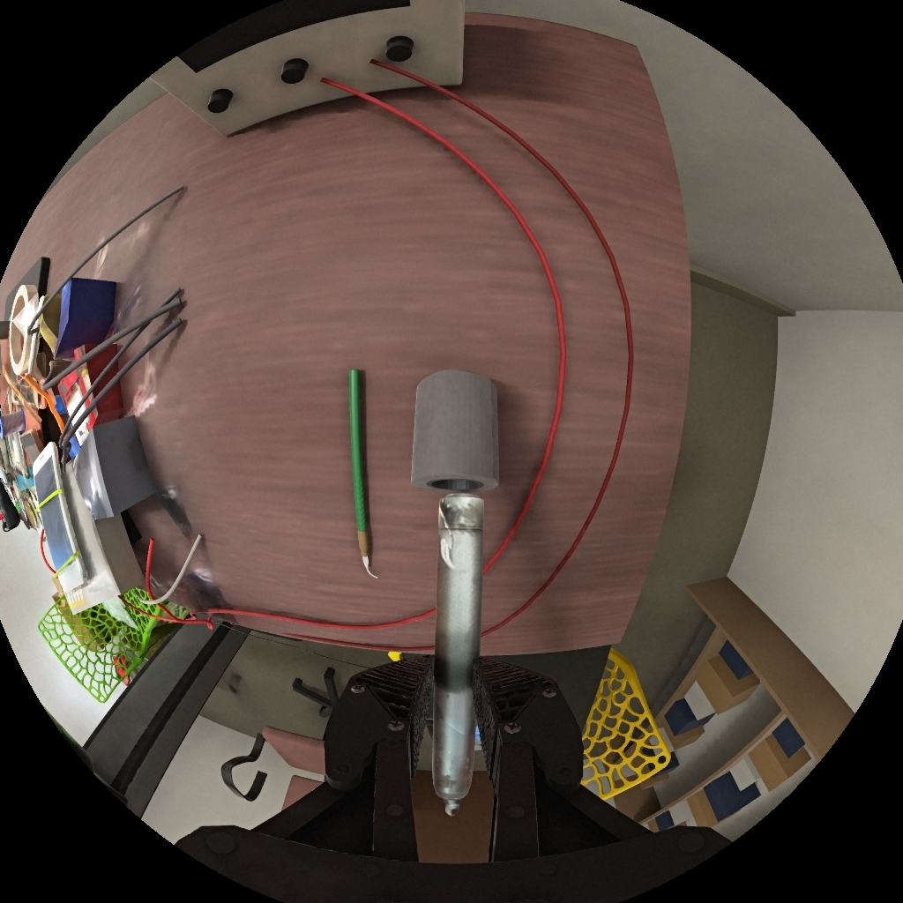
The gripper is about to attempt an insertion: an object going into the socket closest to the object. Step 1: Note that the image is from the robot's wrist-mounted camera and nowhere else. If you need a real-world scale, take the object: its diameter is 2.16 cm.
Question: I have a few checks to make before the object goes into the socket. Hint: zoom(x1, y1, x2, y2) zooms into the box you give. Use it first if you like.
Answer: zoom(350, 430, 580, 660)
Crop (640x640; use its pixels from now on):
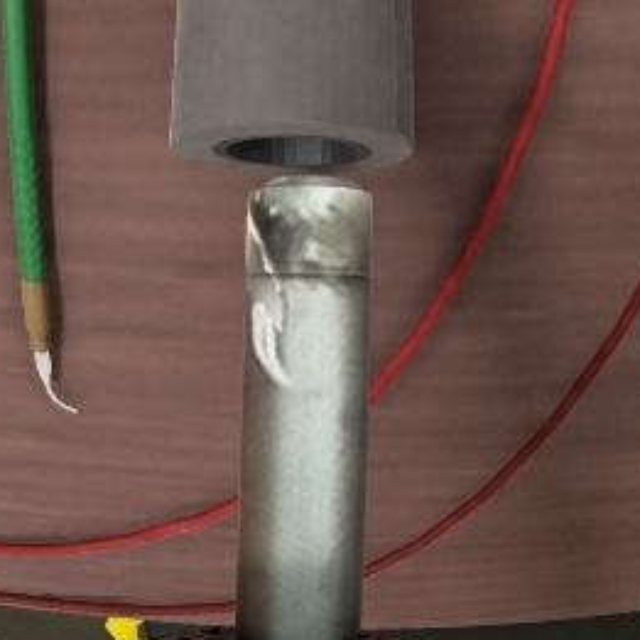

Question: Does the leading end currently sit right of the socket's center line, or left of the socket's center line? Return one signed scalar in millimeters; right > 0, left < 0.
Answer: 3.3

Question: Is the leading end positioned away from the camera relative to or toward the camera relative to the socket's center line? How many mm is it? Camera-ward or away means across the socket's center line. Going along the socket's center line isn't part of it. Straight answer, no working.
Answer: 5.2 mm away

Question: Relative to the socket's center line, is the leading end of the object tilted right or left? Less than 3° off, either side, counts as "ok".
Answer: ok

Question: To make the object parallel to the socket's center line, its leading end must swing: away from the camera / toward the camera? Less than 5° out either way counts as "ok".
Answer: ok

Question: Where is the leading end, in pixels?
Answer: (310, 182)

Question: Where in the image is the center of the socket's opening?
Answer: (291, 152)

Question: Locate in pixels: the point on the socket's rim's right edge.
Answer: (359, 153)

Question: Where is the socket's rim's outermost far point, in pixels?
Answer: (292, 165)

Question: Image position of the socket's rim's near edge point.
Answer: (291, 137)

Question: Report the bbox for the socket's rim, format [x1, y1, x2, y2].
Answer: [224, 137, 359, 165]

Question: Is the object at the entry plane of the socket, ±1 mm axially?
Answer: no

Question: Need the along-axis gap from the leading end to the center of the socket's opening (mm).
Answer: 4.2

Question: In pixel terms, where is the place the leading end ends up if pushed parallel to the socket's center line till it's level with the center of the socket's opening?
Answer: (311, 158)
